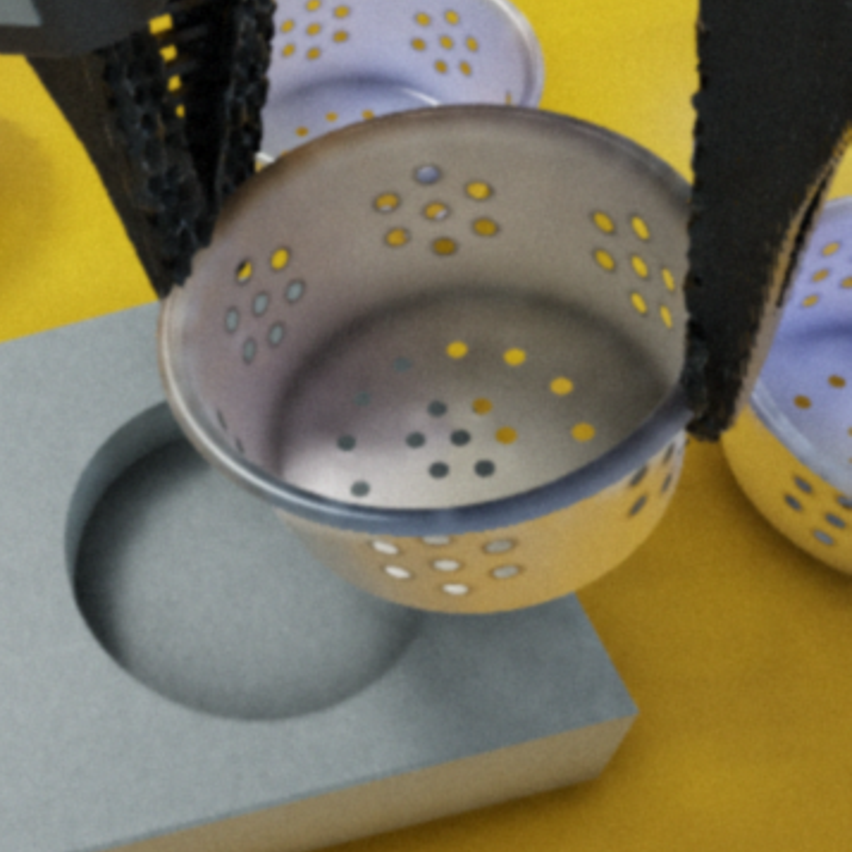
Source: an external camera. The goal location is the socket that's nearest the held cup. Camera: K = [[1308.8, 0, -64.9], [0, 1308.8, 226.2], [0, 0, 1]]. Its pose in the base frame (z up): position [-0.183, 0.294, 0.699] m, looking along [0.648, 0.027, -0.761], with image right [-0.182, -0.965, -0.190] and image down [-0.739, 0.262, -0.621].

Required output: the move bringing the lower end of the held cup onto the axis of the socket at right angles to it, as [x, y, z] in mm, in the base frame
[8.5, 32.0, 0.0]
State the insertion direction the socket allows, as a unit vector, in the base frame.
[0.00, 0.00, -1.00]
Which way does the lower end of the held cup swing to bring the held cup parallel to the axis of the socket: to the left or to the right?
Left
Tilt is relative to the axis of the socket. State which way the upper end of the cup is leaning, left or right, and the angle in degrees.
Left, 15 degrees
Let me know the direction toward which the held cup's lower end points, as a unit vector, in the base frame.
[-0.17, -0.21, -0.96]
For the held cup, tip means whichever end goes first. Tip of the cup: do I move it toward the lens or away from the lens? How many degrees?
Away from the lens, 3°
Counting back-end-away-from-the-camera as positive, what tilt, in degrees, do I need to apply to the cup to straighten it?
-3 degrees
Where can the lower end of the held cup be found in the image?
(460, 439)
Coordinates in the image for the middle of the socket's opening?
(242, 539)
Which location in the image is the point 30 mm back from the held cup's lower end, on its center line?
(425, 317)
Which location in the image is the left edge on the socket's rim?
(68, 510)
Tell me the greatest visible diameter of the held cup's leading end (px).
414 px
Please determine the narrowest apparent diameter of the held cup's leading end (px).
326 px
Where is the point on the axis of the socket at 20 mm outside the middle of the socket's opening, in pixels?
(241, 486)
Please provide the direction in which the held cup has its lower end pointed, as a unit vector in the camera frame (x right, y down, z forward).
[0.41, 0.67, 0.62]
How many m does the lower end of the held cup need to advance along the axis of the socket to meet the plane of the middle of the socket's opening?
0.0337 m
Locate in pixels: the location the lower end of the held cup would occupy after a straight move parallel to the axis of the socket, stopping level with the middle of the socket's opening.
(438, 536)
